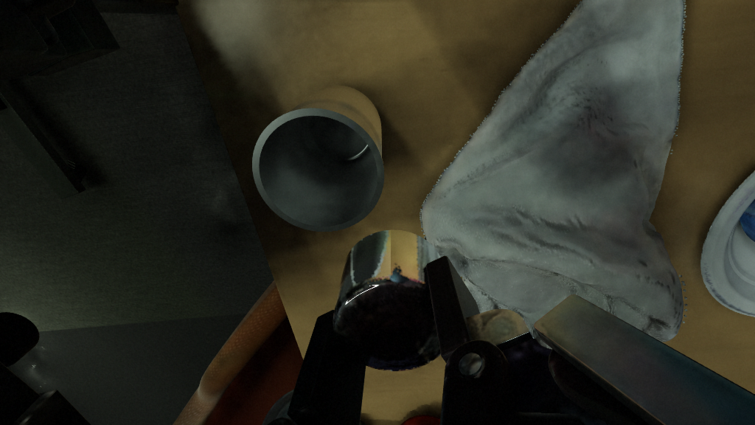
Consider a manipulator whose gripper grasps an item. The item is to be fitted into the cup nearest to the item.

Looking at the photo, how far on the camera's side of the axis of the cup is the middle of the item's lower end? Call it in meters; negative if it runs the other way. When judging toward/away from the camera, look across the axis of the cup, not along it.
-0.019
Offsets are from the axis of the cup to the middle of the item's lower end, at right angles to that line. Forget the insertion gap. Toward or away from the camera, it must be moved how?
Toward the camera
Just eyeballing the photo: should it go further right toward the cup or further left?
It should go further left.
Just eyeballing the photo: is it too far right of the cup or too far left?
It's too far right.
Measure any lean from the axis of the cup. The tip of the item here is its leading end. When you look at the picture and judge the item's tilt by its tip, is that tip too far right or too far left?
The tip is too far right.
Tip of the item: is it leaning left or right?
Right.
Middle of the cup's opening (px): (318, 175)
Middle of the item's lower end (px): (393, 272)
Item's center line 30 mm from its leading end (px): (392, 331)
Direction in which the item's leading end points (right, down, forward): [0.05, -0.43, 0.90]
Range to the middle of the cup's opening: 15.3 cm
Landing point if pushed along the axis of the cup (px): (392, 225)
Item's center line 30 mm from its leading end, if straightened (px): (395, 334)
